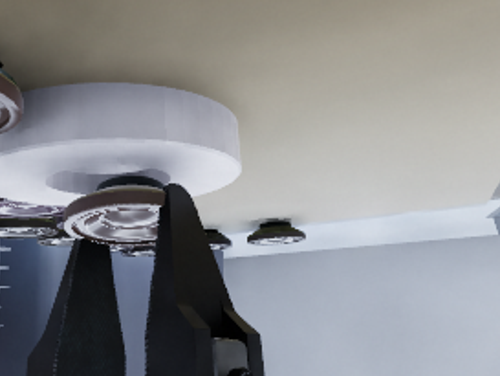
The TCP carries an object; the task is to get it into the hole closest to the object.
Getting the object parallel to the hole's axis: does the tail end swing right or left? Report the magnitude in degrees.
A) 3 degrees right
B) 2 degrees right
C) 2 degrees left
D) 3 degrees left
B
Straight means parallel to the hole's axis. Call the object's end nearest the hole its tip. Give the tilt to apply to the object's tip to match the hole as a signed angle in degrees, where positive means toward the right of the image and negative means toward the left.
-2°
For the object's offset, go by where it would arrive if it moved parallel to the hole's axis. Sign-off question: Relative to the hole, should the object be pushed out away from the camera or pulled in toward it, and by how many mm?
Out away from the camera, 5.8 mm
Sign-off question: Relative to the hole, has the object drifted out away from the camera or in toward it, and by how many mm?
In toward the camera, 5.8 mm
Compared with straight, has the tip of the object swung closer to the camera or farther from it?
farther
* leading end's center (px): [131, 188]
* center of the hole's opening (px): [108, 181]
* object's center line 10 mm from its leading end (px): [131, 225]
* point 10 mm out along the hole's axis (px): [109, 219]
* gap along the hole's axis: 3.2 mm
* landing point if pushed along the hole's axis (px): [130, 175]
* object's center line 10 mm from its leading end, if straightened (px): [132, 227]
